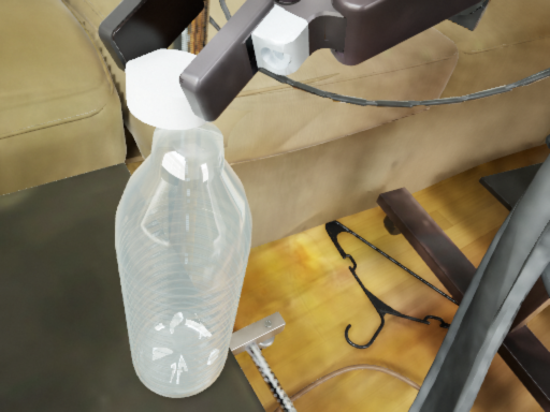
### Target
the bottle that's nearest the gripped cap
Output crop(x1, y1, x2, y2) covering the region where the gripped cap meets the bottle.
crop(70, 40, 270, 240)
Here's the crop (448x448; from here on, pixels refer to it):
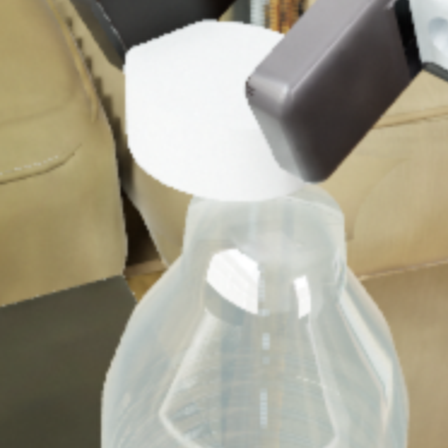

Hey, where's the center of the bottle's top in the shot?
(267, 217)

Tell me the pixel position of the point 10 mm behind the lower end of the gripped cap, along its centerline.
(232, 84)

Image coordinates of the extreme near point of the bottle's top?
(266, 270)

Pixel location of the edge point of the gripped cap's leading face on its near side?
(227, 200)

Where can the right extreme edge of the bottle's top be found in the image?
(345, 221)

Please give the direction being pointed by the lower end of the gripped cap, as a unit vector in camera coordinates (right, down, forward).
[-0.20, 0.69, 0.69]

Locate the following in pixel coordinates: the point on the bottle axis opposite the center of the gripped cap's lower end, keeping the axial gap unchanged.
(269, 151)

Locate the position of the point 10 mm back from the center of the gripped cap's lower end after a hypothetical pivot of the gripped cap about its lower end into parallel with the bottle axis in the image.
(230, 85)

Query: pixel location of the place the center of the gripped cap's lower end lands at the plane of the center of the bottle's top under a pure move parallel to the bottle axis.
(229, 208)

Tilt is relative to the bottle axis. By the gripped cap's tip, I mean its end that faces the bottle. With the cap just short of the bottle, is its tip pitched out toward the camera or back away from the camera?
Out toward the camera

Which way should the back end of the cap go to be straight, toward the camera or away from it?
Toward the camera, by 2°.

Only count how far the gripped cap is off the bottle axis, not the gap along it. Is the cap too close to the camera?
No.

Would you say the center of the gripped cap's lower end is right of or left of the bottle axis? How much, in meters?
left, 0.0060 m

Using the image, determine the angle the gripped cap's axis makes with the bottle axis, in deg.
3°
